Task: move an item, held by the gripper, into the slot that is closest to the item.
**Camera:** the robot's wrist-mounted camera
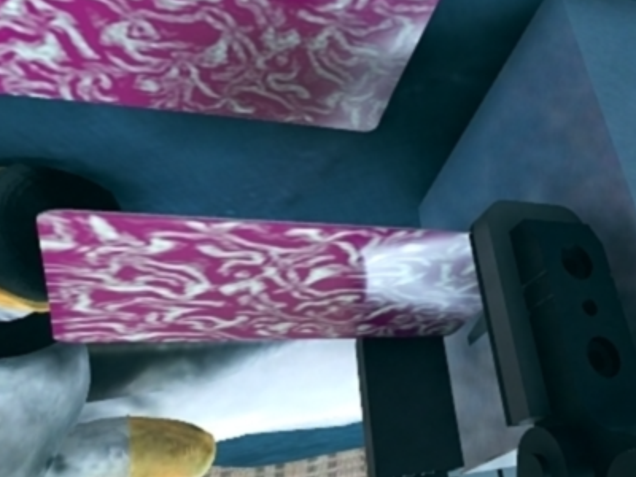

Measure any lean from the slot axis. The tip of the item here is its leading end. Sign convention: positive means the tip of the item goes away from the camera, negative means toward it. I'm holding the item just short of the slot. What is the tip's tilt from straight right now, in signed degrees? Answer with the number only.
6
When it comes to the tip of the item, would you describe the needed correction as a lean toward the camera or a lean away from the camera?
Toward
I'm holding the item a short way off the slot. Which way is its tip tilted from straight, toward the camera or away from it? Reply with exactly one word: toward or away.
away
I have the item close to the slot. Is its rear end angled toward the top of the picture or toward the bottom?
Top
